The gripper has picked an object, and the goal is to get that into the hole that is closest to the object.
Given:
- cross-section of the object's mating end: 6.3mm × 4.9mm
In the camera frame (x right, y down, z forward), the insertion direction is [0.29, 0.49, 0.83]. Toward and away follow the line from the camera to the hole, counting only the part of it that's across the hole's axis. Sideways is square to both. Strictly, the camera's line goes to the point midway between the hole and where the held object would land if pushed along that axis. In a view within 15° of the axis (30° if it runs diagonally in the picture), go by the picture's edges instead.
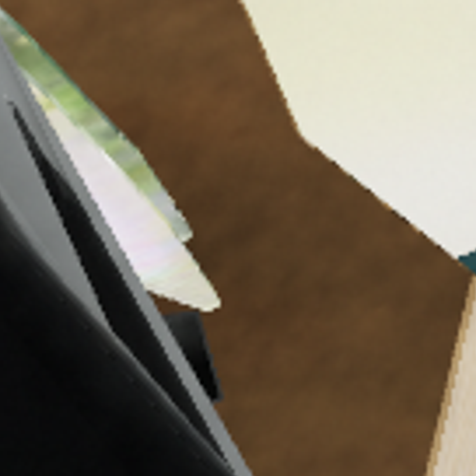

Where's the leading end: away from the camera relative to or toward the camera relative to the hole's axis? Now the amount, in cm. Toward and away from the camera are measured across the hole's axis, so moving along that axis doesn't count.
away, 0.19 cm
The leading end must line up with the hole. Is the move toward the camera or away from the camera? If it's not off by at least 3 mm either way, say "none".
none
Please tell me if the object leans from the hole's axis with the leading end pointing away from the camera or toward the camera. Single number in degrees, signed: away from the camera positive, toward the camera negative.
14
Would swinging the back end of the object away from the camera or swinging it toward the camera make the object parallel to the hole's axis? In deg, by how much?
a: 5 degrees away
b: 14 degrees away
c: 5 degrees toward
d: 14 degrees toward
b
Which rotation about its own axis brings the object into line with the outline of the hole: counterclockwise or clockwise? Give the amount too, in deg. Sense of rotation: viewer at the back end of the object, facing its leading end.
clockwise, 4 degrees
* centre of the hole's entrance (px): x=165, y=368
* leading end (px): x=197, y=269
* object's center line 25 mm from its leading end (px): x=123, y=217
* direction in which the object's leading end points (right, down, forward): [0.30, 0.23, 0.93]
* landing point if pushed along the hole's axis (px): x=219, y=316
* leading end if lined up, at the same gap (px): x=141, y=323
